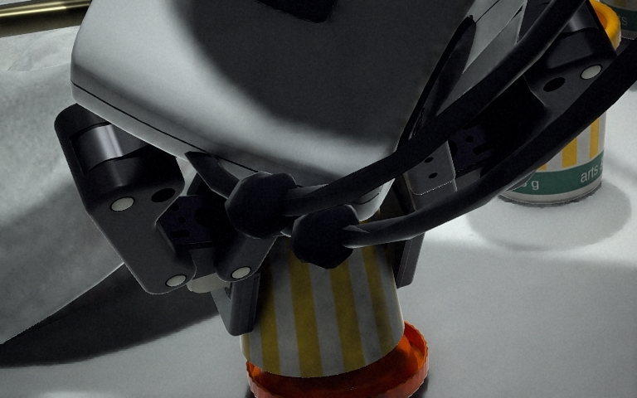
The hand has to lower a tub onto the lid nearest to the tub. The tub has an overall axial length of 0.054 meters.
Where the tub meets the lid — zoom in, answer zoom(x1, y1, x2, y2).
zoom(180, 88, 490, 398)
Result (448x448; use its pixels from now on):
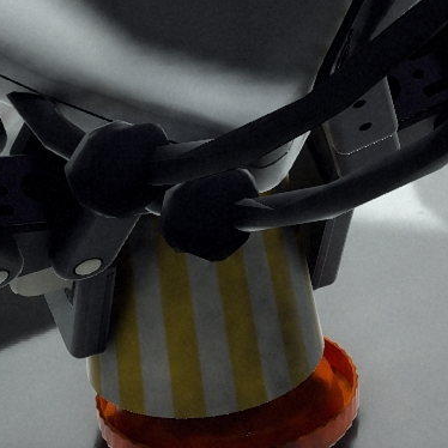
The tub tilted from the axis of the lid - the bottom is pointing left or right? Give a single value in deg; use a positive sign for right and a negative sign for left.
1.6
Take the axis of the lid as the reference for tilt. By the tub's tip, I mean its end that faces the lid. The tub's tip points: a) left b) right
b
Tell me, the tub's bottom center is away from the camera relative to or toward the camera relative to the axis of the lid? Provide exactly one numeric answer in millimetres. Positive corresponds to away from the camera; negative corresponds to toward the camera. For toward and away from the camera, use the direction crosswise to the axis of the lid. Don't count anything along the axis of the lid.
-5
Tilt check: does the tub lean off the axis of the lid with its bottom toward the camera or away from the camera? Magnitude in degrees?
toward, 1.1 degrees
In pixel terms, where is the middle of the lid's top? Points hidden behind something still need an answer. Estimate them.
(225, 380)
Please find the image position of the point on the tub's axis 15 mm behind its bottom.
(196, 288)
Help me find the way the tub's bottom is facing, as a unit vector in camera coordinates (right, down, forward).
[0.12, 0.89, 0.44]
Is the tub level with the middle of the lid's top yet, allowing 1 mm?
no
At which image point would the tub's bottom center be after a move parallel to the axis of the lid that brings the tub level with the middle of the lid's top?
(209, 394)
